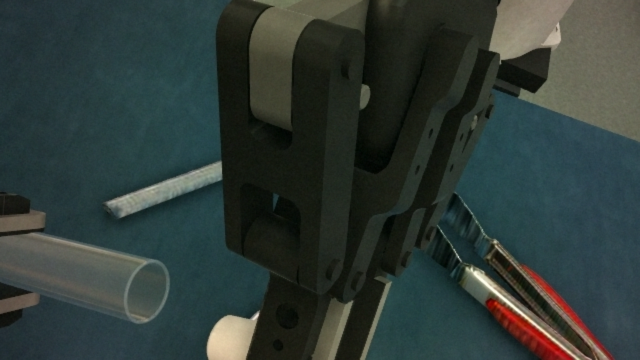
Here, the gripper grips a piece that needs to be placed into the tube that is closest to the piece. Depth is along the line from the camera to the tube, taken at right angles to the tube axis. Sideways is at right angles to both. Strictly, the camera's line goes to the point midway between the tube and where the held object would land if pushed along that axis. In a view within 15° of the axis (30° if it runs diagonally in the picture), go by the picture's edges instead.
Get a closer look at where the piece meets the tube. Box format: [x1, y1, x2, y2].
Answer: [60, 150, 270, 360]
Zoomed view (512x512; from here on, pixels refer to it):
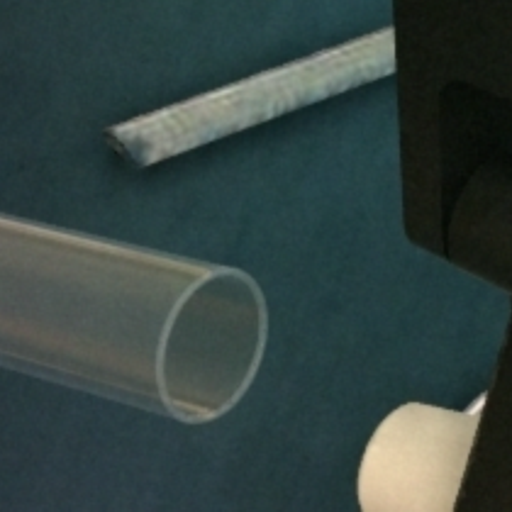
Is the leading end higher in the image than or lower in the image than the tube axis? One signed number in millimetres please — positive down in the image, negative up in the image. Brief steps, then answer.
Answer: Leading end at (392, 460), tube at (217, 346)
Gap along the axis ≈ 29.8 mm
Pushed straight in, it lands at (209, 406)
Its miss has a component of 60.3 px down in the image
Scale that way ≈ 7.75 px/mm
Offset = 60.3 / 7.75 = 7.8 mm
Answer: 7.8
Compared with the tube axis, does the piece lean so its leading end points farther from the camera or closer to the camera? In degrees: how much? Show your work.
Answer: If it were straight, the piece would be seen about 58° from end-on
It's seen about 60° from end-on
Its back end leans 60 - 58 = 2° farther from the camera, so its leading end points closer to the camera
Answer: 2° closer
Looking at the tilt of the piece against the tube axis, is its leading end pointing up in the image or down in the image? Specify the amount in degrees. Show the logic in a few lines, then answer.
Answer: Leading end at (392, 460)
10 mm back along its center line: (458, 485)
If it were straight, that would be at (459, 479)
The difference has a component of 6.0 px down in the image
At about 8.51 px/mm, that's 6.0 / 8.51 = 0.7 mm
Its back end leans asin(0.7 / 10) = 4° that way, so its leading end points up in the image
Answer: 4° up
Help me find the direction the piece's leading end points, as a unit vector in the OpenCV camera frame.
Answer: [-0.88, -0.20, 0.43]
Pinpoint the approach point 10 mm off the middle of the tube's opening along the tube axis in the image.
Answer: (276, 362)
